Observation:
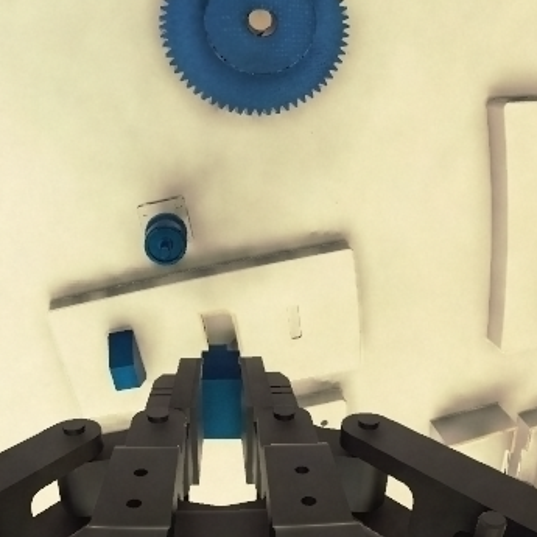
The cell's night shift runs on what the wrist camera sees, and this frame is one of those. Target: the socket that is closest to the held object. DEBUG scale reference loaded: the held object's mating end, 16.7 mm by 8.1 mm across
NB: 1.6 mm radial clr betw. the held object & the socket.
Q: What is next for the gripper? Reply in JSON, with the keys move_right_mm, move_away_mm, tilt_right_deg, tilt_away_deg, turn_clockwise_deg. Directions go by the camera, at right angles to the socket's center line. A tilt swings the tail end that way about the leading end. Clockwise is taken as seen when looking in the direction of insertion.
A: {"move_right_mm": 1.9, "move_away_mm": 2.8, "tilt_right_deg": 4, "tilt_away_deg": 2, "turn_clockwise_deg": -10}
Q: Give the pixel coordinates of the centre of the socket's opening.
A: (221, 335)
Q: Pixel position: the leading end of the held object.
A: (221, 366)
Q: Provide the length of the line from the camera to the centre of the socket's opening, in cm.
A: 20.2 cm
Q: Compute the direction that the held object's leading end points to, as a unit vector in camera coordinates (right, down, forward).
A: [0.03, -0.42, 0.91]
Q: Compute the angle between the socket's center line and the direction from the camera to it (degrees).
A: 28°
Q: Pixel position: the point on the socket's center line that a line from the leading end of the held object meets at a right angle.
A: (228, 373)
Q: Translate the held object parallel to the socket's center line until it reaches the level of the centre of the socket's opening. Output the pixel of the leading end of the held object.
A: (215, 330)
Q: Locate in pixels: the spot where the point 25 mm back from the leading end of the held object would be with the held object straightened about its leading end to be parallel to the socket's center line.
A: (228, 410)
